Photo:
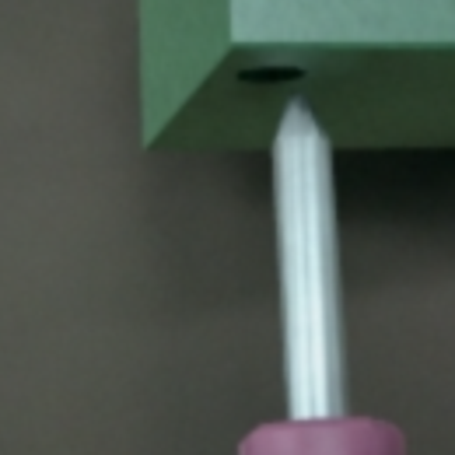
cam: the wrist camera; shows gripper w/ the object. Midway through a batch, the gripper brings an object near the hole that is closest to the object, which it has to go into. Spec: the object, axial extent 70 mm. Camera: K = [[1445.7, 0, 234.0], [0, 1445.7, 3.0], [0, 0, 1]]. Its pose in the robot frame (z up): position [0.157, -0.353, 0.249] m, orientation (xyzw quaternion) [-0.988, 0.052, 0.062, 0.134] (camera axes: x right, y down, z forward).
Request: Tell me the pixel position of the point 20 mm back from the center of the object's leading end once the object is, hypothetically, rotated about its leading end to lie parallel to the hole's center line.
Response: (306, 249)

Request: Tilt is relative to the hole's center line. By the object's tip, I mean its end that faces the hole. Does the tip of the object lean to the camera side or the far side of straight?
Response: It leans to the far side, by 10°.

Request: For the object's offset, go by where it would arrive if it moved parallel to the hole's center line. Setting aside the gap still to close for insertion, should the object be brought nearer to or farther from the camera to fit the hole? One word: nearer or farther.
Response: nearer

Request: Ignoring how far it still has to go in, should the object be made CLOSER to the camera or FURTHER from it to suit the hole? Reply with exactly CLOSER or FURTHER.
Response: CLOSER

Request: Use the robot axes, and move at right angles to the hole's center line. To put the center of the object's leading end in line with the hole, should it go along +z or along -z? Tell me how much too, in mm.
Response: 6 mm +z

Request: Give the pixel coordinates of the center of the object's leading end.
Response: (297, 94)

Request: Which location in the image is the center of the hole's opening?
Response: (270, 74)

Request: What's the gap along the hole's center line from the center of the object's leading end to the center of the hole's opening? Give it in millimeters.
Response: 2 mm

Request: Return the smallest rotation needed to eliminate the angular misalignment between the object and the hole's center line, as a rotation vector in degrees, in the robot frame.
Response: [10, 0, -1]

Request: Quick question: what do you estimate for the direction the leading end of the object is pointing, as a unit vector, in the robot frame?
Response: [0.02, 0.99, -0.17]

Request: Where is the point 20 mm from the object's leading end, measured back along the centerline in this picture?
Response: (307, 244)

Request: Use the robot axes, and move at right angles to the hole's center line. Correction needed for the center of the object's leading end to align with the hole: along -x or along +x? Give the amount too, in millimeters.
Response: 3 mm -x

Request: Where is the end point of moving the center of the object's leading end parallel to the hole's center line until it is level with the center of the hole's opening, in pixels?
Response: (297, 82)
